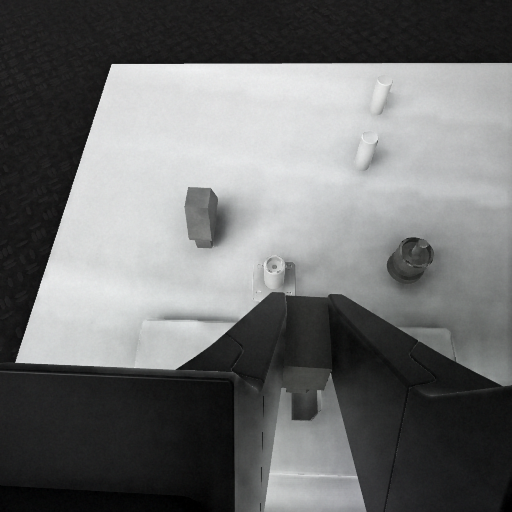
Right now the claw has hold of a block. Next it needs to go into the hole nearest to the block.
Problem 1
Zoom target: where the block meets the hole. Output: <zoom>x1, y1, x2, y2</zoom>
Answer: <zoom>230, 280, 370, 420</zoom>
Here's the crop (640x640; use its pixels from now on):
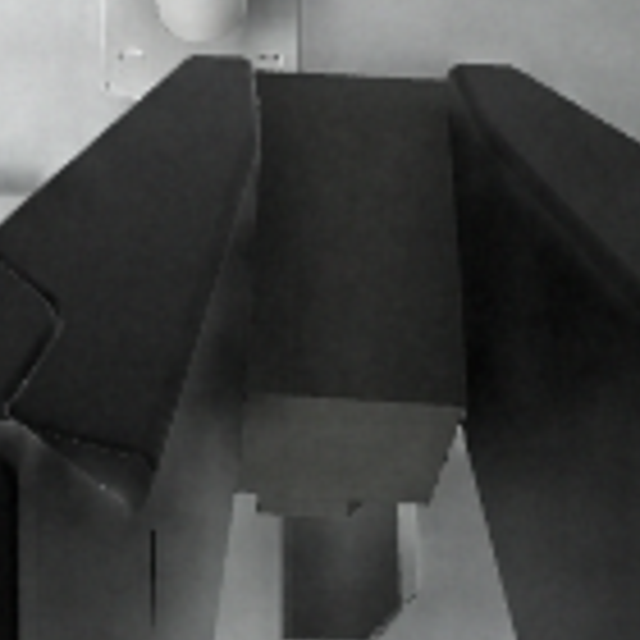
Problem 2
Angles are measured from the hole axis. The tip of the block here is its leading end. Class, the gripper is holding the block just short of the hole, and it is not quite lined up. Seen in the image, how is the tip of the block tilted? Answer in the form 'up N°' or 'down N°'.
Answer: down 11.2°
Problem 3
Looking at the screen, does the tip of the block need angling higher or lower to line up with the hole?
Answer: Higher
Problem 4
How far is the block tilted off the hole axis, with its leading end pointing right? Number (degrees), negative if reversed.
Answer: -1.2
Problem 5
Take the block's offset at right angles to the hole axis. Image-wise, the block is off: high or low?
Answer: High
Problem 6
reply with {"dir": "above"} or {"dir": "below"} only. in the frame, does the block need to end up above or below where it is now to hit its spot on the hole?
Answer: {"dir": "below"}
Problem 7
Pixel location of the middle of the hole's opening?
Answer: (347, 510)
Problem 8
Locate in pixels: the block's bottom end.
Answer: (317, 399)
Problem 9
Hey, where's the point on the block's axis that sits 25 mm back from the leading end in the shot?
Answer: (350, 236)
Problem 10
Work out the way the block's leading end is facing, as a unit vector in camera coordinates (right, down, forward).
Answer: [0.01, 0.62, 0.79]
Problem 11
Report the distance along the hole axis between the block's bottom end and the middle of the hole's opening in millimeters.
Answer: Hard to tell when looking along the axis: about 7 to 22 mm. A side view would help.
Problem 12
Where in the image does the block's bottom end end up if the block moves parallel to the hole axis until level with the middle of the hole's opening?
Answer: (303, 435)
